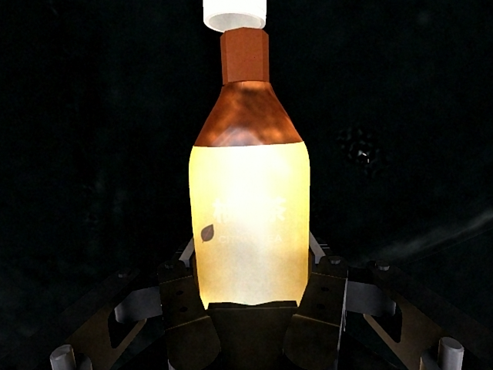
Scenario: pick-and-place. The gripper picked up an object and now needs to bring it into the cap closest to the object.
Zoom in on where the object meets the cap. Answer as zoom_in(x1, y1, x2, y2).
zoom_in(120, 0, 330, 210)
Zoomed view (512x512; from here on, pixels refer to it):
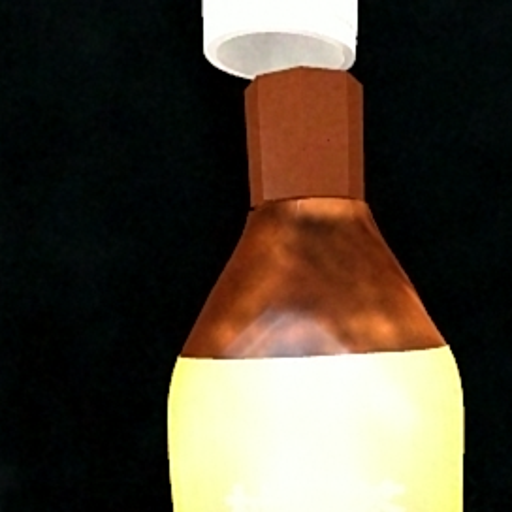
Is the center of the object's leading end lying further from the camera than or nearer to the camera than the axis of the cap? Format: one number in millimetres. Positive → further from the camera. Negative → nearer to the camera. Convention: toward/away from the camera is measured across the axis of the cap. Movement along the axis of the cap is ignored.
1.8
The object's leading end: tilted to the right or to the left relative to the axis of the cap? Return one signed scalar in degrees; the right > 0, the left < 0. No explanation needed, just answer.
-4
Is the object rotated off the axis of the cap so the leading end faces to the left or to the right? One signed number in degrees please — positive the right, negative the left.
-4
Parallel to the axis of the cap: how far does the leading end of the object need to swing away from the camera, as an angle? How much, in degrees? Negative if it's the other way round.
-1
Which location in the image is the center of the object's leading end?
x=303, y=88
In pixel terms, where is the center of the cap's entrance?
x=280, y=58
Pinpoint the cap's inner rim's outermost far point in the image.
x=280, y=79
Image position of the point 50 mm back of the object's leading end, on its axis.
x=313, y=343
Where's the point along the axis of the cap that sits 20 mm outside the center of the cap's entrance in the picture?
x=279, y=170
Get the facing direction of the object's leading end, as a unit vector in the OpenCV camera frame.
[-0.04, -0.97, -0.25]
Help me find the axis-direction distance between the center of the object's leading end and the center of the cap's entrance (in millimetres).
4.5 mm
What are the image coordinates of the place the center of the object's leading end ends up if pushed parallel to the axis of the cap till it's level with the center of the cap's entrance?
x=303, y=62
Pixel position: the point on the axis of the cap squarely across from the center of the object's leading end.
x=279, y=84
